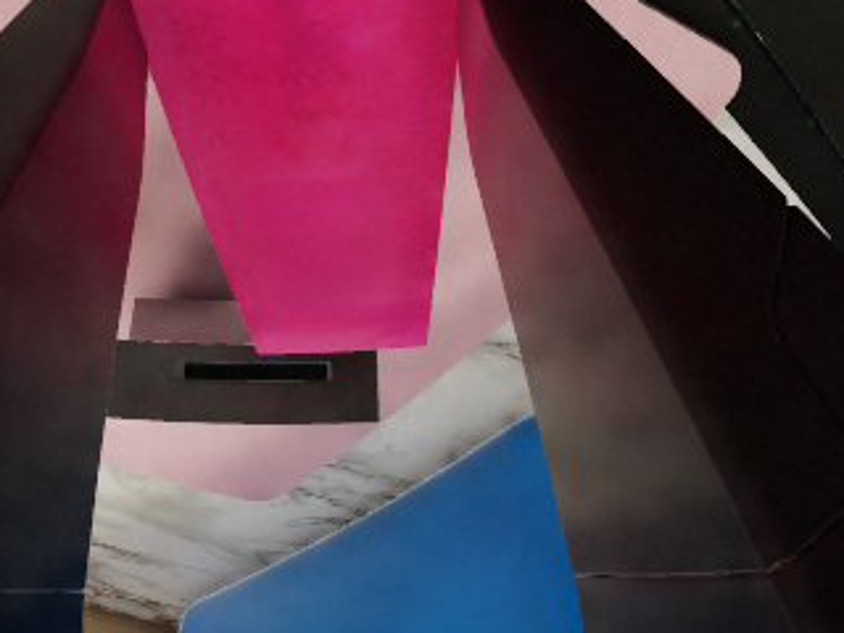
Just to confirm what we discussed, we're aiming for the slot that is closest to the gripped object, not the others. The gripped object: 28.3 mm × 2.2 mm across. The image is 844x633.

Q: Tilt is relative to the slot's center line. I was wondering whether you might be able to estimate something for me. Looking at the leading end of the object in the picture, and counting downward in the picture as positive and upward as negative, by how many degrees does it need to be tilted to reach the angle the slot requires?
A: -17°
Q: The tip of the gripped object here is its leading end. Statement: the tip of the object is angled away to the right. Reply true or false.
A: true
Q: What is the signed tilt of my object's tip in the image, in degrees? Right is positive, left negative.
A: 5°
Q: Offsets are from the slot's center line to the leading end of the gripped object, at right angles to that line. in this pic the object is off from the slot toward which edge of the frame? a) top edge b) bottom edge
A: a
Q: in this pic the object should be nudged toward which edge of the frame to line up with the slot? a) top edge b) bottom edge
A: b
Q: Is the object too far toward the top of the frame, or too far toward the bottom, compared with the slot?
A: Too far toward the top
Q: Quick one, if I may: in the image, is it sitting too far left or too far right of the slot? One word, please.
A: right
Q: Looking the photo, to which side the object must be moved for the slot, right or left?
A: Left
